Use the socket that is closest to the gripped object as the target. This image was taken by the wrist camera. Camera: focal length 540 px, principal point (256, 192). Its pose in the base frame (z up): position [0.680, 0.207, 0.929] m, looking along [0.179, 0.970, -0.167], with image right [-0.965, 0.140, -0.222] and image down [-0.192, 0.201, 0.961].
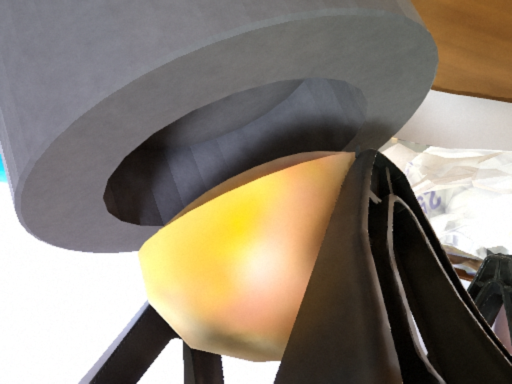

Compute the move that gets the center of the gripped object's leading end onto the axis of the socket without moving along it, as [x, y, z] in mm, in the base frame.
[-0.9, -9.8, -1.7]

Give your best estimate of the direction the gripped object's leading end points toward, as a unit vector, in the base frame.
[0.61, 0.02, -0.79]

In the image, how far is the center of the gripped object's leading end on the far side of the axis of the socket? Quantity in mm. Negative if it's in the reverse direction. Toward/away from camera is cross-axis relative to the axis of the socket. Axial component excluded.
+10

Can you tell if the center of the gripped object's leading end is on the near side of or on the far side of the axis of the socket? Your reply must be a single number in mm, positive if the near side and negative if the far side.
-10

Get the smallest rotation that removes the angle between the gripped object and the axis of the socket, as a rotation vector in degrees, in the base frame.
[3, 2, 2]

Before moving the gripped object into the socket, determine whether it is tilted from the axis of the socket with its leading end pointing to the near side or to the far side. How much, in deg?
Near side, 3.5 deg

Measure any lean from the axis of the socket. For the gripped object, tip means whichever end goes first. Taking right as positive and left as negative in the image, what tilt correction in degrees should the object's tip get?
2.1°

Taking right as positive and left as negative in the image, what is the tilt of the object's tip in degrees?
-2.1°

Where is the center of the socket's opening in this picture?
(241, 164)

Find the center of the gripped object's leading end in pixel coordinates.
(250, 198)

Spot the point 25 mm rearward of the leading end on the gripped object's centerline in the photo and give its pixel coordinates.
(292, 288)

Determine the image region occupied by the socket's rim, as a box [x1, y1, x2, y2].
[102, 77, 368, 226]

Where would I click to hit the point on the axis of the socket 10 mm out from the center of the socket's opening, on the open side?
(256, 200)

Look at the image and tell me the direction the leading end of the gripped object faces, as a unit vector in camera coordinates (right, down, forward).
[-0.41, -0.87, 0.26]

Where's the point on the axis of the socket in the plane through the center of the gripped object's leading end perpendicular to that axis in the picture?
(249, 184)

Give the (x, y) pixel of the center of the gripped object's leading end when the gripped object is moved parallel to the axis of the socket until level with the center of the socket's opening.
(242, 179)
